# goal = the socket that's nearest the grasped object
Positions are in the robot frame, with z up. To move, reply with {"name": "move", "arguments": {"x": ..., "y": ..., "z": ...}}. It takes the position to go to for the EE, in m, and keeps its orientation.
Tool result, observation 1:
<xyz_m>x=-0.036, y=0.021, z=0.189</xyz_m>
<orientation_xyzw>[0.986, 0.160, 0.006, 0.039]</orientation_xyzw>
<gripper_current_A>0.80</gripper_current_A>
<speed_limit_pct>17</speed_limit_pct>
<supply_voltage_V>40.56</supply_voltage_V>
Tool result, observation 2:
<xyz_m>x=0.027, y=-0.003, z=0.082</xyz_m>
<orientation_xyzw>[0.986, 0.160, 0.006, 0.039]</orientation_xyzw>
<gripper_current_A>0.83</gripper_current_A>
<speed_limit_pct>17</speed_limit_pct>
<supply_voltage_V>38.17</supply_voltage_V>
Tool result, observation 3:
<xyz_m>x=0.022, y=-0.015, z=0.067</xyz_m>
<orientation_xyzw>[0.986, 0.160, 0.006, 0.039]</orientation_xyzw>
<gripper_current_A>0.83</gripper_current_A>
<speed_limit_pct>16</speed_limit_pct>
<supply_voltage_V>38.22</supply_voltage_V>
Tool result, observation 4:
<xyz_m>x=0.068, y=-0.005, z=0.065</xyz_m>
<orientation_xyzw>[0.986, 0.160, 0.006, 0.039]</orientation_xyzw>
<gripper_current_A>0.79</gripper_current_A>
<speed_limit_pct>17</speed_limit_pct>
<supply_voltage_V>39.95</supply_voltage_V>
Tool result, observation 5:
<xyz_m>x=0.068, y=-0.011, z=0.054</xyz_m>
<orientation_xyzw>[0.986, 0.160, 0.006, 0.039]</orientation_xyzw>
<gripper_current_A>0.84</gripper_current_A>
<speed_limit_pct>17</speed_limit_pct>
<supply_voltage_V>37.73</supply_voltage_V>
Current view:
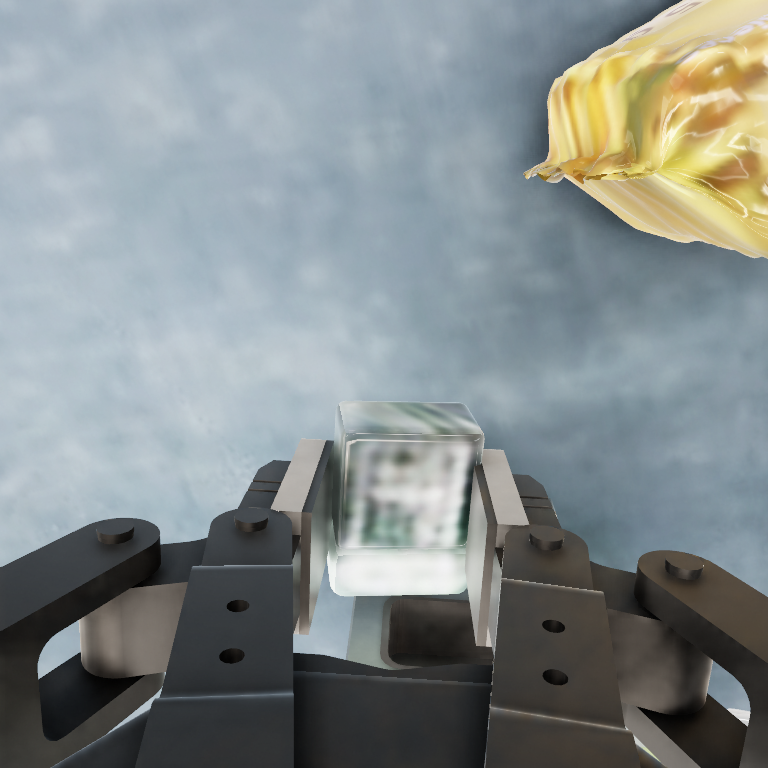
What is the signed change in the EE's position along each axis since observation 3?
x=0.046, y=0.004, z=-0.013

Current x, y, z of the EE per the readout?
x=0.068, y=-0.011, z=0.054

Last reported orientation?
[0.986, 0.160, 0.006, 0.039]

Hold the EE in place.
{"name": "move", "arguments": {"x": 0.068, "y": -0.011, "z": 0.054}}
